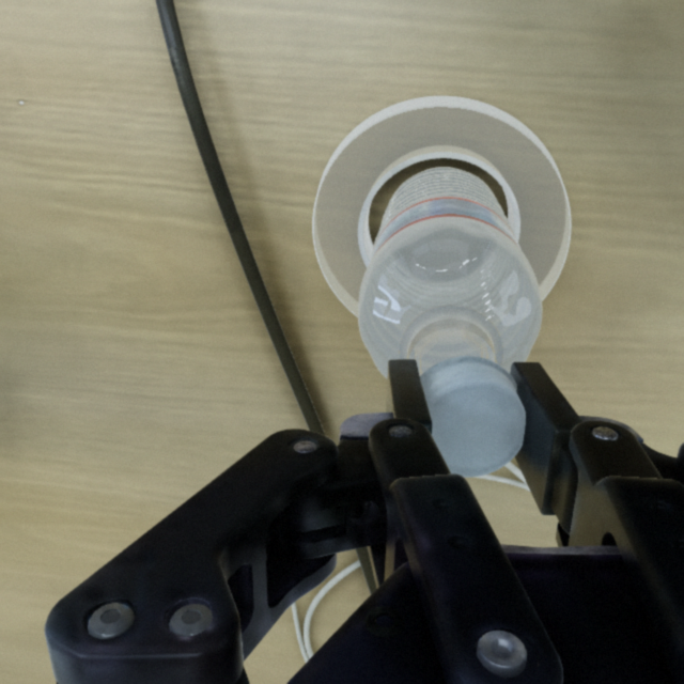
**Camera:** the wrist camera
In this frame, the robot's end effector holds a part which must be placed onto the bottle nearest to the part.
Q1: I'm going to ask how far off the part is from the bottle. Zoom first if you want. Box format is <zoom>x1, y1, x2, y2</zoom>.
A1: <zoom>330, 270, 550, 490</zoom>
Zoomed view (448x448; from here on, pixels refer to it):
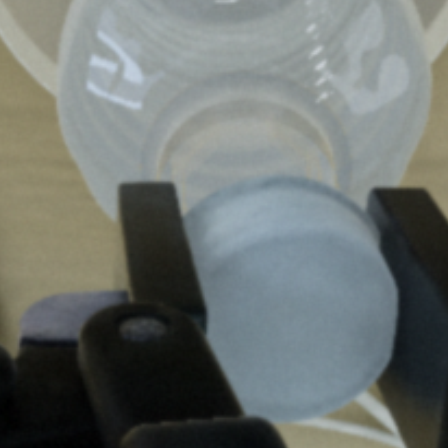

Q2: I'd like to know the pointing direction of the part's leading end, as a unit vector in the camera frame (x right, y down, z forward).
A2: [0.00, -0.38, 0.93]

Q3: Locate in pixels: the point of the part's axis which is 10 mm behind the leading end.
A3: (285, 321)

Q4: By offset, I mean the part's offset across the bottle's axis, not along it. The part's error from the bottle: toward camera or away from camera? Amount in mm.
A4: Away from camera, 1.0 mm.

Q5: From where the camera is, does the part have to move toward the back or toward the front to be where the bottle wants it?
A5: front

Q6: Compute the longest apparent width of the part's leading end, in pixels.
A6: 234 px

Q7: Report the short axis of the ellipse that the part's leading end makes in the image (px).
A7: 204 px

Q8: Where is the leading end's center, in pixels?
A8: (270, 281)

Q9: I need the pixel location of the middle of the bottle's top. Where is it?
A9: (247, 204)

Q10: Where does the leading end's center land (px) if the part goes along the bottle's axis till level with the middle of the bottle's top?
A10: (264, 209)

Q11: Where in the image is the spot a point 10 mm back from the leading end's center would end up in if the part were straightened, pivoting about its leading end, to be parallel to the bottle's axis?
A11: (274, 321)

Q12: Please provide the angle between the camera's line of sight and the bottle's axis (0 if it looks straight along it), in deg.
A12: 25 degrees

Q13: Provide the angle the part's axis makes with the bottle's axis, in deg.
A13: 7 degrees
